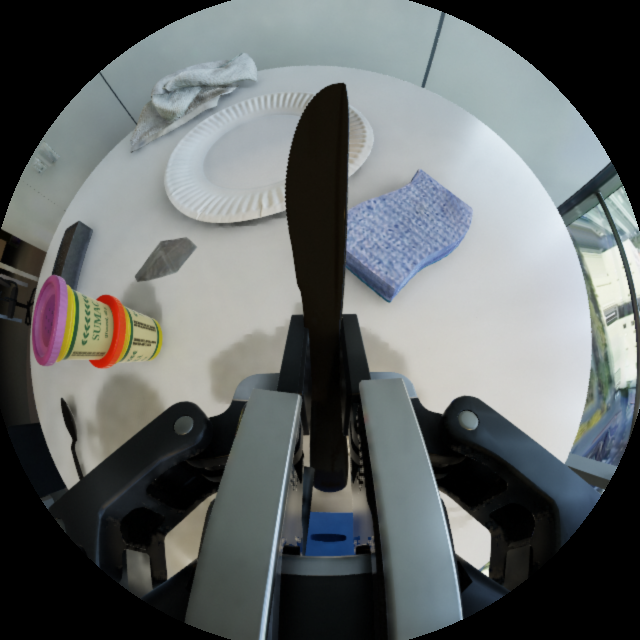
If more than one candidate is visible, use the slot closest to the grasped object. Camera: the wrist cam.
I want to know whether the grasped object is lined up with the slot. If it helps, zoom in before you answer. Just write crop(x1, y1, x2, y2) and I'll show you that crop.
crop(260, 430, 420, 590)
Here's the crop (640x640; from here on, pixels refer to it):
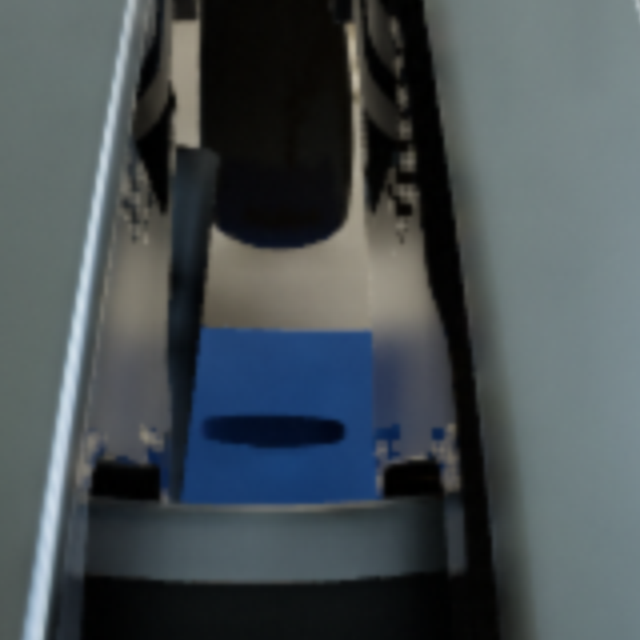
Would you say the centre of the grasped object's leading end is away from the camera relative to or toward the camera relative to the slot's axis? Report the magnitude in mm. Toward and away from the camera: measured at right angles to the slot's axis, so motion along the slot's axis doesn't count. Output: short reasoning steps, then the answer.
Leading end at (277, 244), slot at (272, 430)
Gap along the axis ≈ 27.1 mm
Pushed straight in, it lands at (275, 320)
Its miss has a component of 110.6 px away from the camera
Scale that way ≈ 5.16 px/mm
Offset = 110.6 / 5.16 = 21.4 mm
Final answer: 21.4 mm away
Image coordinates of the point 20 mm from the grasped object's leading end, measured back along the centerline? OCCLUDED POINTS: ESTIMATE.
(277, 172)
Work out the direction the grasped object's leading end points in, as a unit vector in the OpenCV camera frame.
[0.03, 0.96, 0.29]
